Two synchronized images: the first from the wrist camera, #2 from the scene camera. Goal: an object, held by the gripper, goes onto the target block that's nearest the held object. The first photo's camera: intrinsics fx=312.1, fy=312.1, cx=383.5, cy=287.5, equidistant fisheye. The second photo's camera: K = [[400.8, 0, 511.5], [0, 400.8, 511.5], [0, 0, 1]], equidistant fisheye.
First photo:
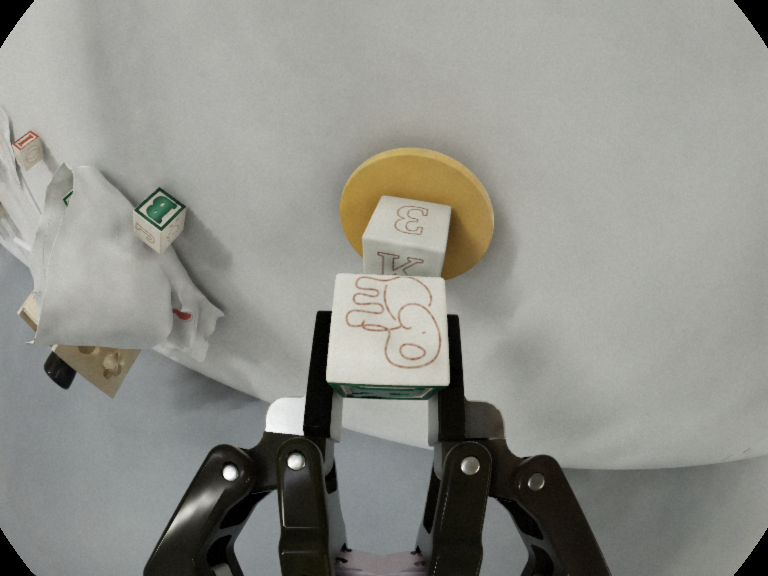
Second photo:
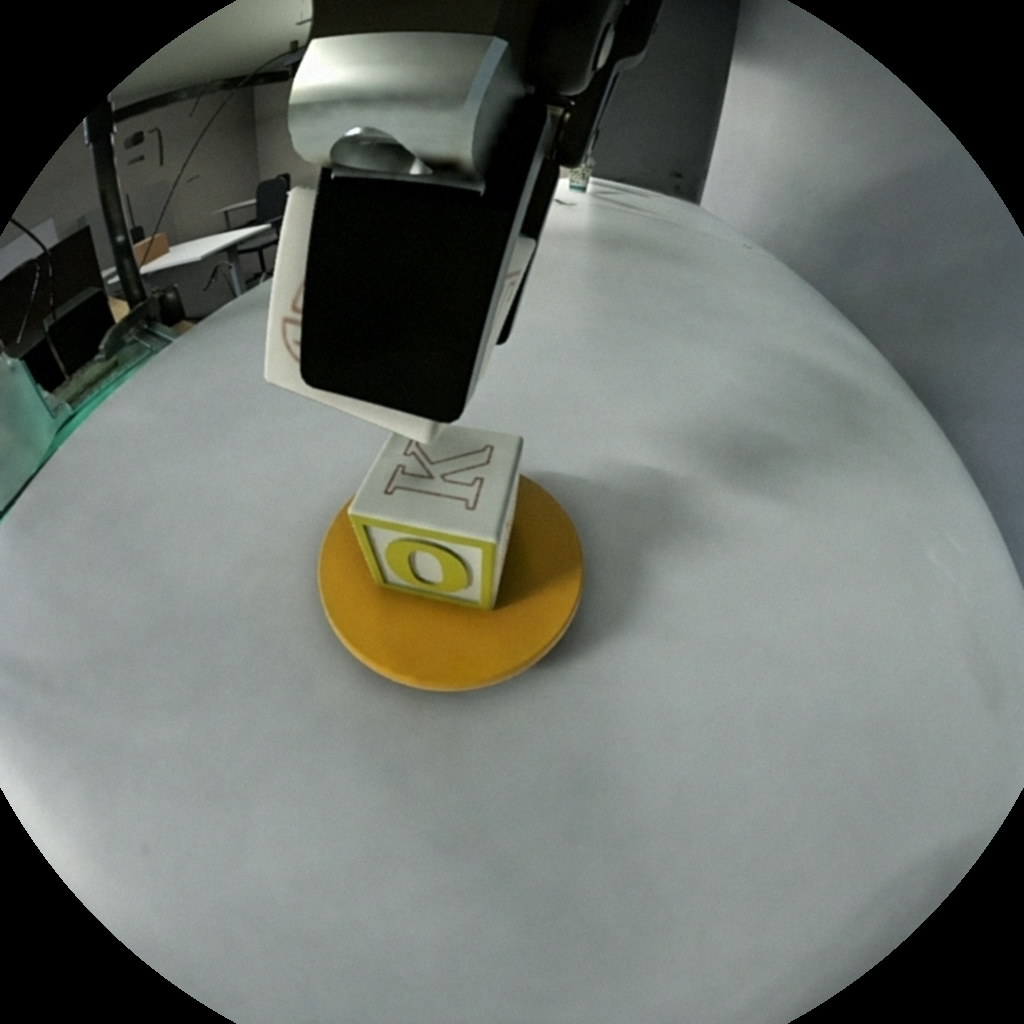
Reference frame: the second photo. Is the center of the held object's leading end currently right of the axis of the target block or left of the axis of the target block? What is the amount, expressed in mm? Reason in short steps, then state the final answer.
Leading end at (382, 378), target block at (441, 468)
Gap along the axis ≈ 20.5 mm
Pushed straight on, it lands at (396, 461)
Its miss has a component of 43.8 px left
Scale that way ≈ 4.82 px/mm
Offset = 43.8 / 4.82 = 9.1 mm
=> Left, 9.1 mm
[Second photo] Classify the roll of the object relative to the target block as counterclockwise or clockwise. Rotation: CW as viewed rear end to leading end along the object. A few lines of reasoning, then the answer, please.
Across its leading end, its midline runs from (313, 353) to (461, 409)
Matched to the target block, that would run from (311, 355) to (462, 407)
So it's rolled about 3° clockwise
=> Clockwise
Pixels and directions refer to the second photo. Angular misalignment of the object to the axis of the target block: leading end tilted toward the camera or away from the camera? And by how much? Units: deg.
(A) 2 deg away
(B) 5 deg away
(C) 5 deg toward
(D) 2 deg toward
C
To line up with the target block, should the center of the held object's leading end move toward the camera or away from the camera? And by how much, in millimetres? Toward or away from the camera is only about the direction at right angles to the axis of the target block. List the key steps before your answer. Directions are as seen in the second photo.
The second photo: leading end at (382, 378), target block at (441, 468)
The first photo: leading end at (388, 296), target block at (400, 273)
Let g be the gap along the axis, d the offset away from the second photo's camera, and s the offset to the right in the second photo
s ≈ -9.1 mm
In the second photo it looks 16.7 mm out along the axis: 0.71 g + 0.71 d + 0.06 s = 16.7
In the first photo it looks 8.1 mm out along the axis: 0.72 g - 0.37 d + 0.58 s = 8.1
Solving: g = 20.5 mm, d = 3.8 mm
=> Toward, 3.8 mm
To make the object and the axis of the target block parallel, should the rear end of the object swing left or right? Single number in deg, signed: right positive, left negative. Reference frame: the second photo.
-18
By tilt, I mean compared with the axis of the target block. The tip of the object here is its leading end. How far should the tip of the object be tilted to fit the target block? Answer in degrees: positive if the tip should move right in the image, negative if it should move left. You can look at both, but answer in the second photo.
+18°
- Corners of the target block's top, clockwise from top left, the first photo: (360, 236), (446, 251), (434, 305), (363, 292)
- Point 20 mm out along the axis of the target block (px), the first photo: (388, 314)
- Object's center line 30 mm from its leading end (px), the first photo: (385, 392)
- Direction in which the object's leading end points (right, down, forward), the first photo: [0.03, -0.89, 0.46]
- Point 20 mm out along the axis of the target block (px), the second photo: (436, 386)
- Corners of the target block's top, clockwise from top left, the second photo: (399, 414), (525, 433), (499, 543), (343, 511)
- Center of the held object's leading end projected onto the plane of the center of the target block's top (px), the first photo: (401, 254)
